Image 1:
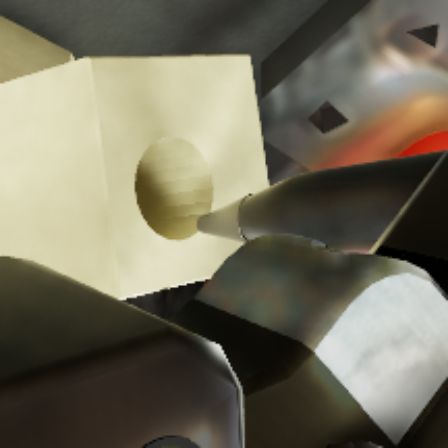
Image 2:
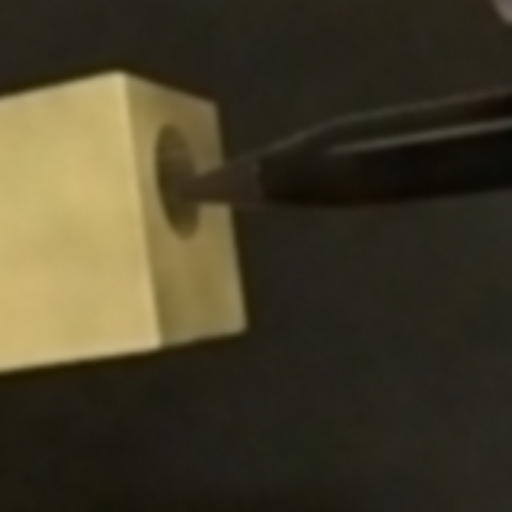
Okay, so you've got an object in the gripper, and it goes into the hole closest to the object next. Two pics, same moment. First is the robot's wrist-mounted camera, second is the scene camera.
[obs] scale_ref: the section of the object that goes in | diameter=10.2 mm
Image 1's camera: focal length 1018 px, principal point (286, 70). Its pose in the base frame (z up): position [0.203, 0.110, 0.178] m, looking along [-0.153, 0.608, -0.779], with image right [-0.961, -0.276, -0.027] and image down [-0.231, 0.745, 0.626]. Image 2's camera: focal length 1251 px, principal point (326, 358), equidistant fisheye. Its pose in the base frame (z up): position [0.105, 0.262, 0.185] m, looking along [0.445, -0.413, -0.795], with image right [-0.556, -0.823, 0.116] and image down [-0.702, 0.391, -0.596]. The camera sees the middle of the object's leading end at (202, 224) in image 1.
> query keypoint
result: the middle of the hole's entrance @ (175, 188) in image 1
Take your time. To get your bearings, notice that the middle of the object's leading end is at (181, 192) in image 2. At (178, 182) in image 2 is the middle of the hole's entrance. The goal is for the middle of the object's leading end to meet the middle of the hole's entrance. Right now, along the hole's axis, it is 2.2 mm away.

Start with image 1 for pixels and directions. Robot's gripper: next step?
Shift the object 0.005 m up in the image and 0.002 m toward the camera. Then guide it straight in.
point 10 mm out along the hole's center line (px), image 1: (227, 180)
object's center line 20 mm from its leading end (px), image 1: (315, 213)
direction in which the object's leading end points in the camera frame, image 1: [-0.73, 0.17, 0.66]
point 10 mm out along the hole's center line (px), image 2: (259, 167)
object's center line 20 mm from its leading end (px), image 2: (355, 163)
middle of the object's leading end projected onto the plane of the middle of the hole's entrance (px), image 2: (163, 196)
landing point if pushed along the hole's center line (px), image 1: (191, 226)

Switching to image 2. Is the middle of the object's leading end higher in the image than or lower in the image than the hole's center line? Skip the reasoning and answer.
lower

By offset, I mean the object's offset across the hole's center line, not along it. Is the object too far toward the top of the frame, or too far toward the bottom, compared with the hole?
Too far toward the bottom
